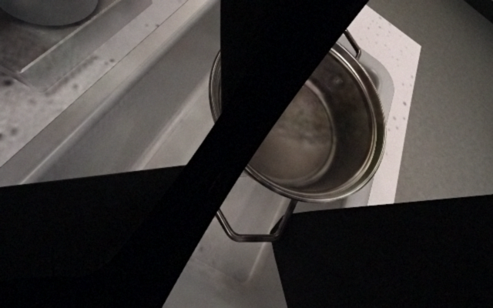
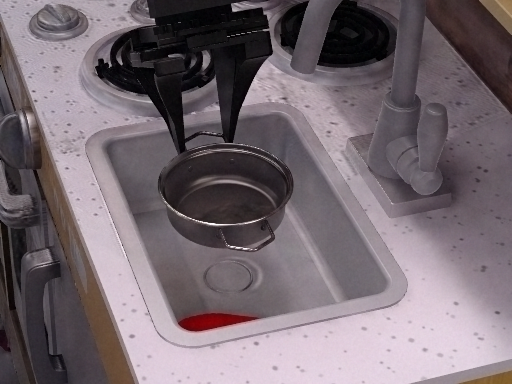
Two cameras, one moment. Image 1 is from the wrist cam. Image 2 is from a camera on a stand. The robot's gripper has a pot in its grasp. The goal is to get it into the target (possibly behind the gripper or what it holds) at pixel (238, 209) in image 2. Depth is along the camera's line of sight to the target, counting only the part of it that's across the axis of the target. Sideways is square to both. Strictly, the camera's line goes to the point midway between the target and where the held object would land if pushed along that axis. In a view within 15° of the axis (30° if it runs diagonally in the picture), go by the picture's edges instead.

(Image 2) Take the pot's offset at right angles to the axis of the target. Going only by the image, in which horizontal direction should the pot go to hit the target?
Rightward
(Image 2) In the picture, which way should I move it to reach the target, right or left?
right
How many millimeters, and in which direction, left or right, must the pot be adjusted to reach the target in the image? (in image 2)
9.5 mm, right
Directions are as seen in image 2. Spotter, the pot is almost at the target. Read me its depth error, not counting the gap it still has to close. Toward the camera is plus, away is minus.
+11.6 mm
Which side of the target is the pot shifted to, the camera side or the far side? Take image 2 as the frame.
The camera side, 11.6 mm.
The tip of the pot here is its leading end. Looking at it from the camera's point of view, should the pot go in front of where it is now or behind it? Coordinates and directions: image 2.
behind
